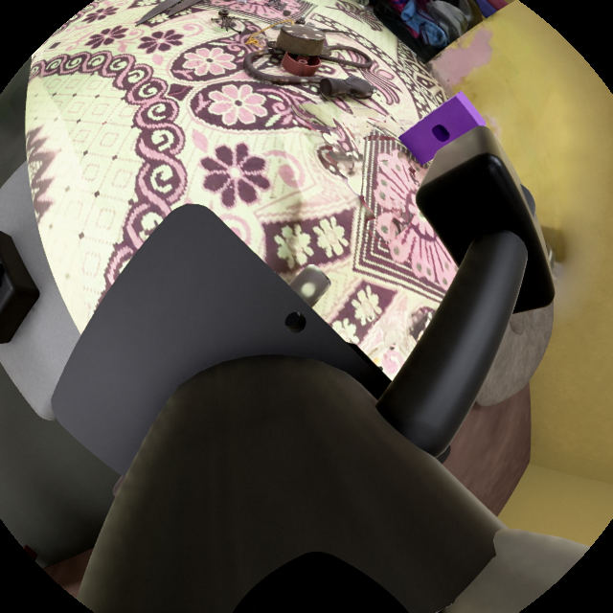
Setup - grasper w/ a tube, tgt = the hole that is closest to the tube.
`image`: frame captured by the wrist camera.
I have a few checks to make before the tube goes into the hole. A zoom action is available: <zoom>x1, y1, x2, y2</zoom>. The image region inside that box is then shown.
<zoom>260, 80, 550, 370</zoom>
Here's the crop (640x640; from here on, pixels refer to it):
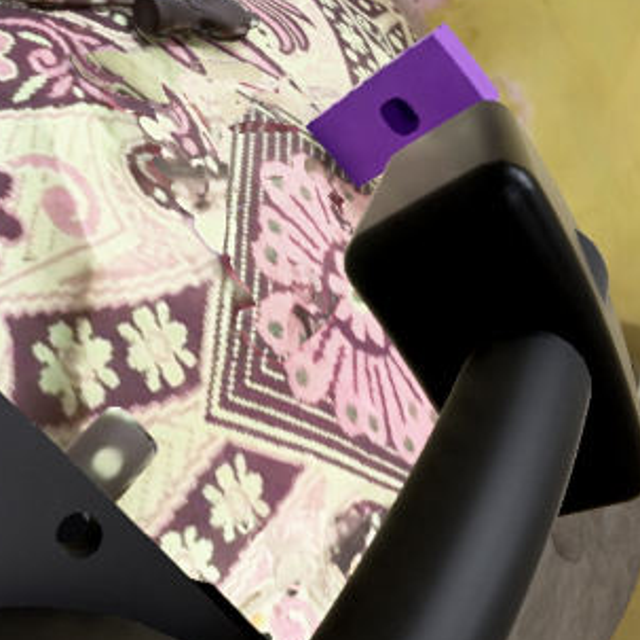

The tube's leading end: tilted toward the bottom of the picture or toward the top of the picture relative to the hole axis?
Up

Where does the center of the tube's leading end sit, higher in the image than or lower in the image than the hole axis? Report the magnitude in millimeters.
Lower, 12.3 mm
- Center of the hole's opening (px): [399, 116]
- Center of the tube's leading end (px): [134, 427]
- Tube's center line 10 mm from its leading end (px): [110, 453]
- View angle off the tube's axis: 73°
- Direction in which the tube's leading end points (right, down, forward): [0.66, -0.73, 0.16]

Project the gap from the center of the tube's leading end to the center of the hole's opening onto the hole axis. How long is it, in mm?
Unclear from this far: roughly 208 to 240 mm. A closer look would help.
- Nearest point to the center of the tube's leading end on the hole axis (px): [163, 421]
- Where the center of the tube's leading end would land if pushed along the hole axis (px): [378, 128]
